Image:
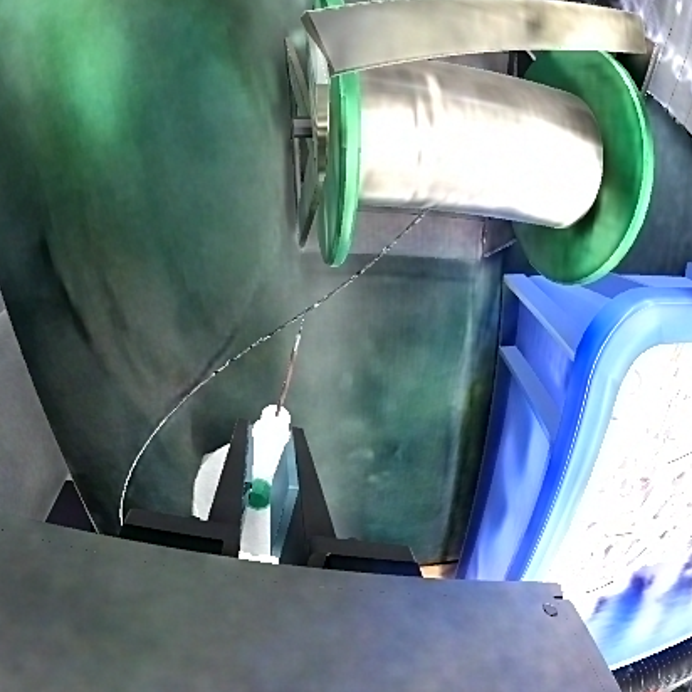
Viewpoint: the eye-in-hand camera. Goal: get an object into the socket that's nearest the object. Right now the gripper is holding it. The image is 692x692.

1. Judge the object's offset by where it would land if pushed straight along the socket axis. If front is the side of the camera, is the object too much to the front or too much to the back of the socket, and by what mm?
Too much to the front, 1.8 mm.
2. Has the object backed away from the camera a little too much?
No
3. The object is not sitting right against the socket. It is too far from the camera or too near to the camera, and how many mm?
Too near to the camera, by 1.8 mm.
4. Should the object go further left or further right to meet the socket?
right
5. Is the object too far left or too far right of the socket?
left
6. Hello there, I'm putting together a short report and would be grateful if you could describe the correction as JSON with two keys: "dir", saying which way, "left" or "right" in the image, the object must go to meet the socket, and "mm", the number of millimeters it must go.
{"dir": "right", "mm": 2.7}
